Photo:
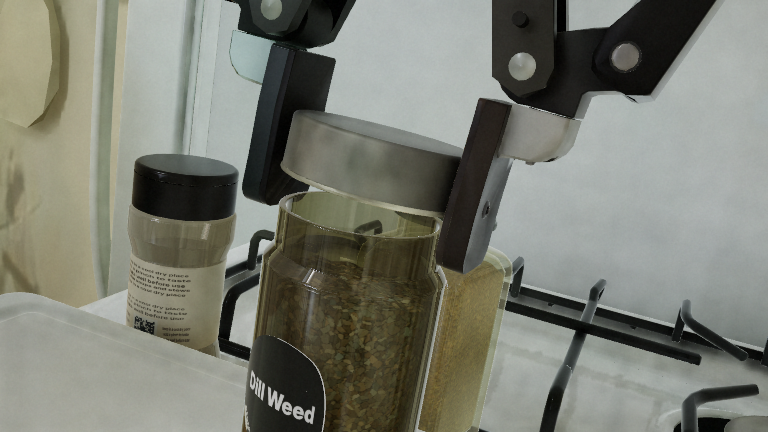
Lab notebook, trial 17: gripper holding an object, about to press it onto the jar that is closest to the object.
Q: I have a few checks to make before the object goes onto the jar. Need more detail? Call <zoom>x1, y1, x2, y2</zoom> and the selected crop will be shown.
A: <zoom>220, 20, 570, 370</zoom>
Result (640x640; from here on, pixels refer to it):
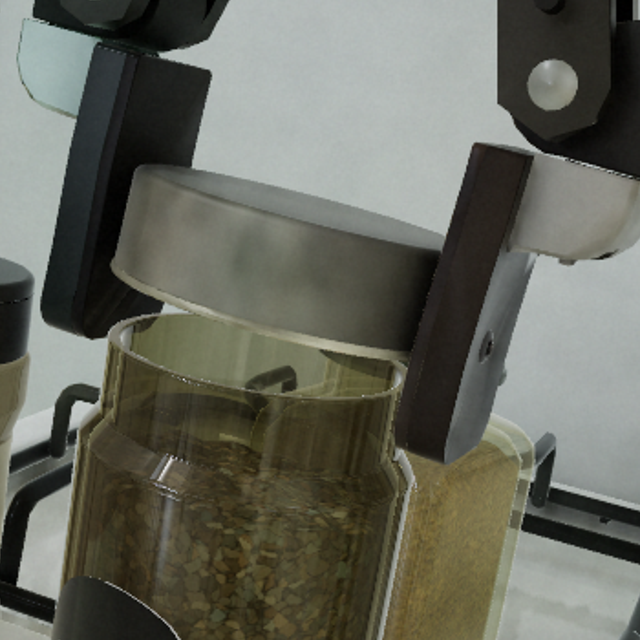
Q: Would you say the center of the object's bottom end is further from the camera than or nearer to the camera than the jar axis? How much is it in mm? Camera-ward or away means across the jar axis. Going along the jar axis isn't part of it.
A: Further, 4 mm
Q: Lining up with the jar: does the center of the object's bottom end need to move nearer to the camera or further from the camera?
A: Nearer
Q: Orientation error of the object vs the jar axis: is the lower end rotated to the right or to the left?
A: Left
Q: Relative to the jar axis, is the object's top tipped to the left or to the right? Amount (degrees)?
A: Right, 5°
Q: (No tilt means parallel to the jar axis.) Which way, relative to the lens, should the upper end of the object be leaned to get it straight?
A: Toward the lens
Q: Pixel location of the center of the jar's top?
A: (262, 352)
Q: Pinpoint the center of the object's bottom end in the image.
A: (282, 308)
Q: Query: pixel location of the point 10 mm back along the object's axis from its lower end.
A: (301, 233)
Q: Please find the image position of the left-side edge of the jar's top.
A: (108, 327)
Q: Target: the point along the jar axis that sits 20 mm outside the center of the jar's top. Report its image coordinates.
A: (286, 196)
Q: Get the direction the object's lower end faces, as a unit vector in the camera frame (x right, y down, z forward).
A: [-0.25, 0.95, 0.19]
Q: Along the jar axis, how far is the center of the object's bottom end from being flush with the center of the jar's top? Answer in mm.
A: 5 mm
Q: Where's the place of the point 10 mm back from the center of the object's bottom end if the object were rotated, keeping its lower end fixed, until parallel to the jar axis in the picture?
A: (294, 232)
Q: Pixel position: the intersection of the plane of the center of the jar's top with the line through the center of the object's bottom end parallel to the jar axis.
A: (276, 347)
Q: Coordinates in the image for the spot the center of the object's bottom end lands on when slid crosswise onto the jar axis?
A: (268, 312)
